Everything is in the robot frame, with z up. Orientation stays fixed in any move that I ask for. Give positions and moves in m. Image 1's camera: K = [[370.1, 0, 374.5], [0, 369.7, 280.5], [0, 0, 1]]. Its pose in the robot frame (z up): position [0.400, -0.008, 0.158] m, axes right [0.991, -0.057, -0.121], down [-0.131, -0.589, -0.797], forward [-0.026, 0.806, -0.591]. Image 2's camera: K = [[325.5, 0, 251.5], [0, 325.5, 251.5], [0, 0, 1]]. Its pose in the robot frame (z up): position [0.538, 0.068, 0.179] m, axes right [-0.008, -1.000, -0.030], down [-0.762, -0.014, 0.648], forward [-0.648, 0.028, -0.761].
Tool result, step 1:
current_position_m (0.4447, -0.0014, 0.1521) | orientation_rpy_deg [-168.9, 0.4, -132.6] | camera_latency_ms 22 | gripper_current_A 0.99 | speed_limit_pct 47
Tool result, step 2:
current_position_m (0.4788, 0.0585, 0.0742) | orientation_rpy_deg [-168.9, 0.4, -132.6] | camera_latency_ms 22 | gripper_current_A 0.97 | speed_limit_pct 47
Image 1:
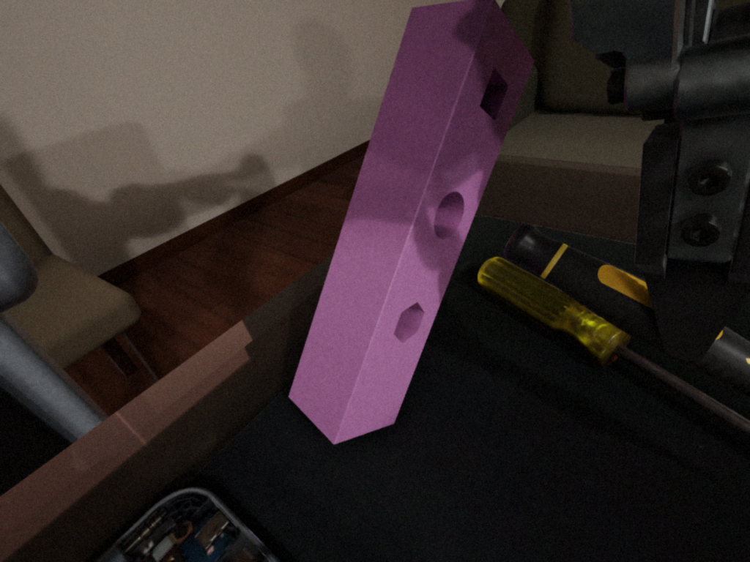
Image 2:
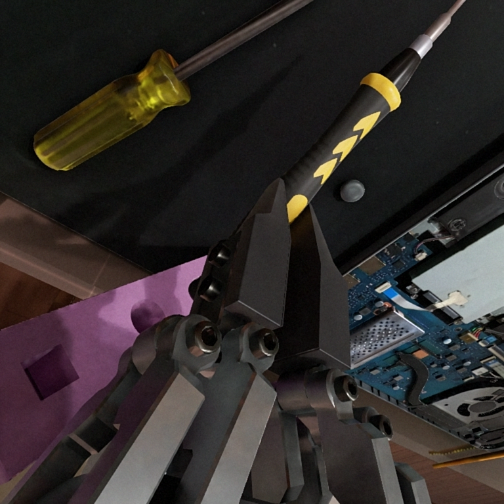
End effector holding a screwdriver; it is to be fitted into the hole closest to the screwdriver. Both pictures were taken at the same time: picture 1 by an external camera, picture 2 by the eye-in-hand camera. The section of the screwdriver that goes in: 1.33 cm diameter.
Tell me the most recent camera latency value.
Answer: 22 ms
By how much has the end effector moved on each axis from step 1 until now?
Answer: (0.0341, 0.0599, -0.0779)
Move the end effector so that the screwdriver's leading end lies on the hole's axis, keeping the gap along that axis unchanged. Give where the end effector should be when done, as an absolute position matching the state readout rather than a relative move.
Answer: (0.4816, 0.0608, 0.0727)
